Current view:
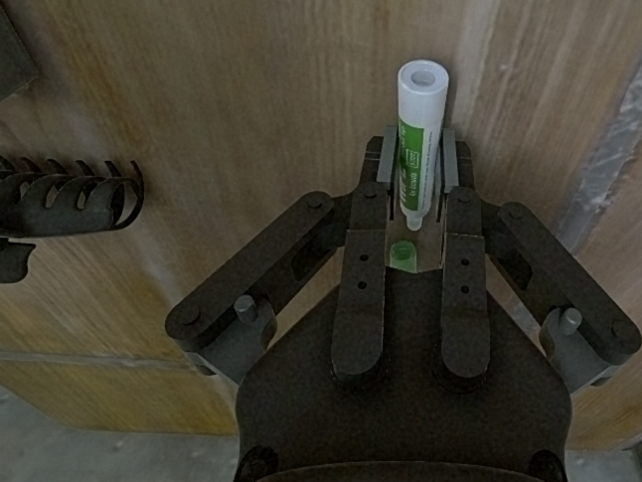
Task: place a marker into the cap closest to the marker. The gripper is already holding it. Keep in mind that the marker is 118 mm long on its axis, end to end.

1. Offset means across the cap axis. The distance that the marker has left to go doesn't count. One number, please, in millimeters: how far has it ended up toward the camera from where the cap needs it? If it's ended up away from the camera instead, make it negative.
-4.4 mm
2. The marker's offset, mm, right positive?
5.4 mm
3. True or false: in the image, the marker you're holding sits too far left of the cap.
False
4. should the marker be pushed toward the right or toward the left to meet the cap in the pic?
toward the left
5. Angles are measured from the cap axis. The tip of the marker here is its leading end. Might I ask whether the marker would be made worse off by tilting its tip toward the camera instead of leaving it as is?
No
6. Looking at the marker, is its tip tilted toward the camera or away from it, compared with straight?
away
